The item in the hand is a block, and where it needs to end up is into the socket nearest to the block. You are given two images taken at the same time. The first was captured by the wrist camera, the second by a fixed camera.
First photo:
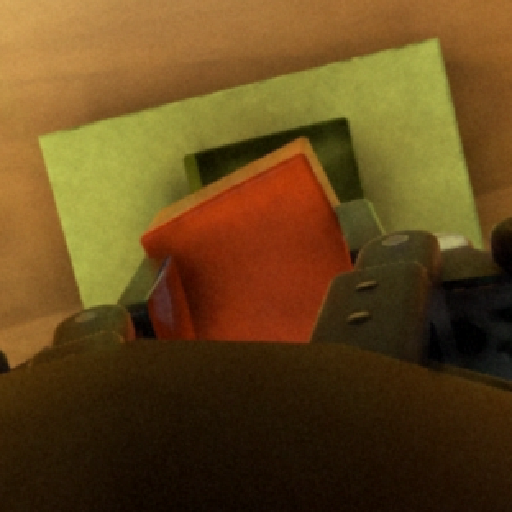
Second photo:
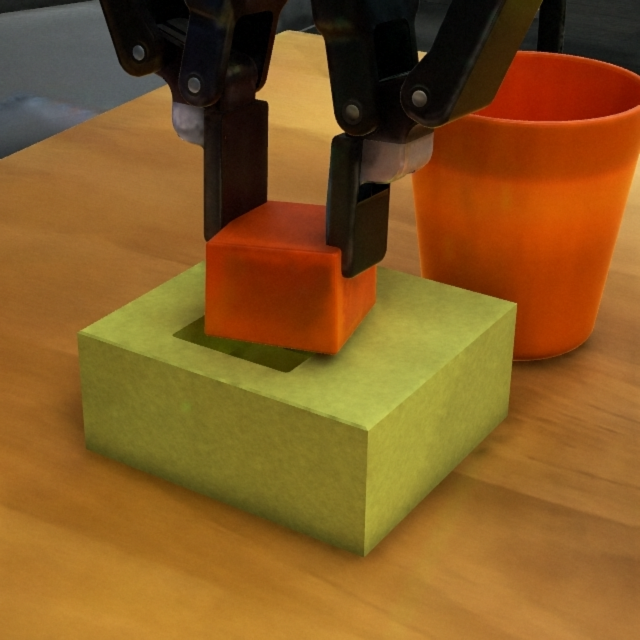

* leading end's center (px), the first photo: (268,245)
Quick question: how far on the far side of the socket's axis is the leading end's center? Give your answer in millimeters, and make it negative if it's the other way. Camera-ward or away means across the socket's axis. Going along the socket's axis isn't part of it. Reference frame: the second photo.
2
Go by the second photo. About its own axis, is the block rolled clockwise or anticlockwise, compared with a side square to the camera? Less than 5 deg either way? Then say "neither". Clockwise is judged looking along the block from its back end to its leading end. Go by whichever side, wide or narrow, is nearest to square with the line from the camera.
clockwise
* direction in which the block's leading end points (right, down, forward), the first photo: [0.05, -0.15, 0.99]
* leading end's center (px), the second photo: (292,319)
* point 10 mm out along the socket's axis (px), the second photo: (267,294)
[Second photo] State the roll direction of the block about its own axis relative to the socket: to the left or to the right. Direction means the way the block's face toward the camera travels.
right
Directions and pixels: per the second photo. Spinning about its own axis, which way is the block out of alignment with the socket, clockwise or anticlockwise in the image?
It's out anticlockwise.
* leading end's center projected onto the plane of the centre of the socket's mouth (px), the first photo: (268,244)
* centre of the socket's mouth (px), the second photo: (268,327)
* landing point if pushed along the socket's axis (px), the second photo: (292,324)
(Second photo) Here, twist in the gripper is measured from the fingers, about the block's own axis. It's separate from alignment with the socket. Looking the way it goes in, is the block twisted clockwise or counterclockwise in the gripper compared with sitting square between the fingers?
It's twisted counterclockwise in the gripper.
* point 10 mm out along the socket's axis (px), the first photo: (280,224)
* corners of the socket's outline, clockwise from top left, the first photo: (180,155), (346,115), (385,279), (221,314)
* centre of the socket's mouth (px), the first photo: (282,217)
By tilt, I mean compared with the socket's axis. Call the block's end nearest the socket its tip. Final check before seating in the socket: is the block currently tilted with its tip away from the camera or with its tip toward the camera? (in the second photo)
It is tilted with its tip 3° toward the camera.
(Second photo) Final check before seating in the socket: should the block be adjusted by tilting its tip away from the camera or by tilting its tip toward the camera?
It should be adjusted by tilting its tip 3° away from the camera.
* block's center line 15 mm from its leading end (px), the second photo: (292,269)
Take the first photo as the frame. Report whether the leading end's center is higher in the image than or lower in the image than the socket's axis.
lower
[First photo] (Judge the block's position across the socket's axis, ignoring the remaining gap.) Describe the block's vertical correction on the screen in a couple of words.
Move it up
